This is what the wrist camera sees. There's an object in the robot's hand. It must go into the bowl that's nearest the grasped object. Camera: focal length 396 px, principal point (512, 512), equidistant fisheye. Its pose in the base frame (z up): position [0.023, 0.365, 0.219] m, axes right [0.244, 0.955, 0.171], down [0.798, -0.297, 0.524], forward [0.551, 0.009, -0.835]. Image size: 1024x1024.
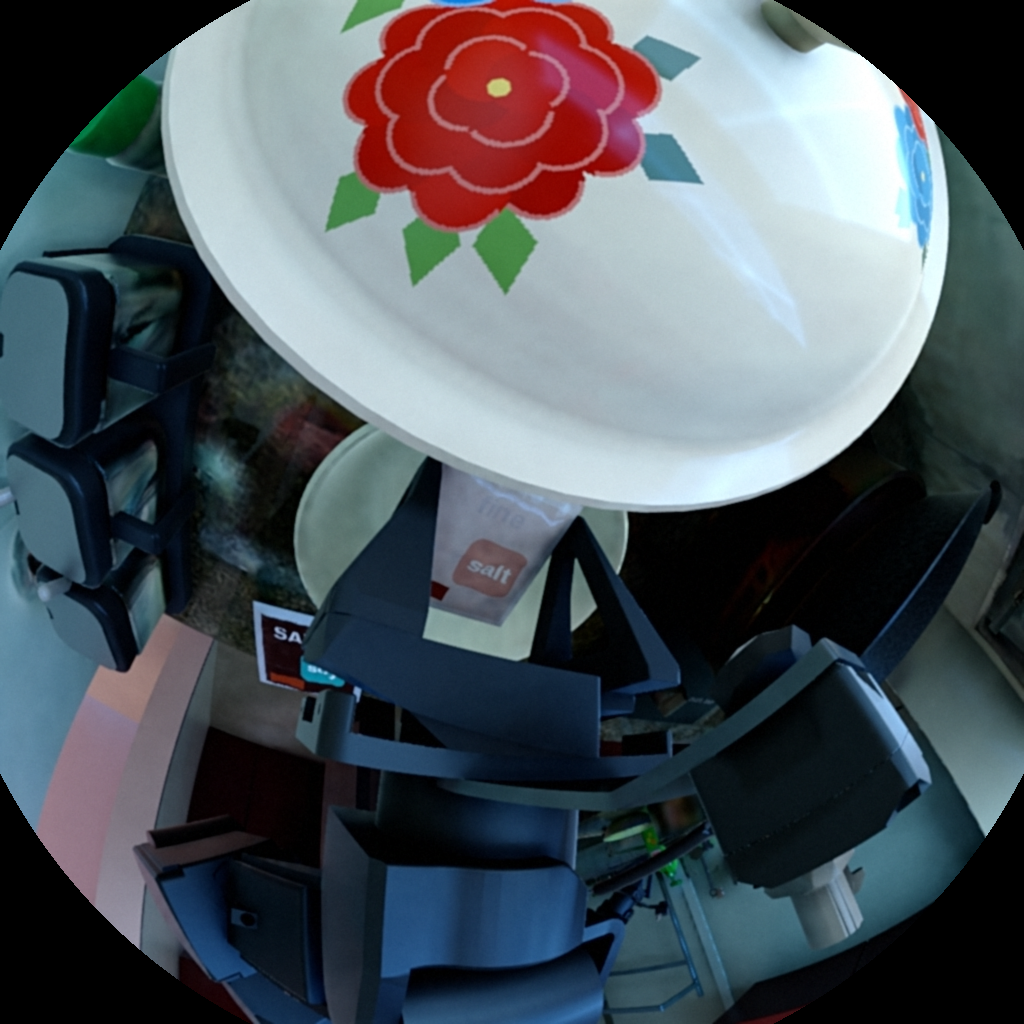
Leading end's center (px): (475, 548)
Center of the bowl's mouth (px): (465, 570)
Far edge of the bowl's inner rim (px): (481, 667)
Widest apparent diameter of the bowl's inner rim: 322 px
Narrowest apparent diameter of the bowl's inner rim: 259 px
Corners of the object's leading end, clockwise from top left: (443, 439), (583, 506), (500, 627), (370, 588)
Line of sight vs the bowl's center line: 40.3°
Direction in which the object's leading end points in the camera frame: [-0.23, -0.46, 0.86]
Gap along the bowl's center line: 1.2 cm
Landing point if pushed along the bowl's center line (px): (472, 532)
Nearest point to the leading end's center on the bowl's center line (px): (467, 587)

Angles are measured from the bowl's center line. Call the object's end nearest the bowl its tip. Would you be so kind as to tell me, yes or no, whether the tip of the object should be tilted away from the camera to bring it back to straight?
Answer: No

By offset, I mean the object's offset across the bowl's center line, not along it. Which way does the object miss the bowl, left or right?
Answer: right

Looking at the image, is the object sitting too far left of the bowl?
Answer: No

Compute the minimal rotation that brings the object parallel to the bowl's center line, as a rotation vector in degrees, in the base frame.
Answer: [5, 3, 0]

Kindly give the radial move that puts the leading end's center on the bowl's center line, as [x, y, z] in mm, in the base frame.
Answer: [19.3, -9.9, 0.0]

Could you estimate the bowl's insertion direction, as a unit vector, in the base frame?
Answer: [0.00, 0.00, -1.00]

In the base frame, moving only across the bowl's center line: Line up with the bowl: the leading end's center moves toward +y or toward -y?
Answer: -y

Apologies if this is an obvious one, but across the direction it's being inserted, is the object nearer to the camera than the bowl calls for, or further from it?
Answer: nearer
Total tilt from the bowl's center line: 5.4°
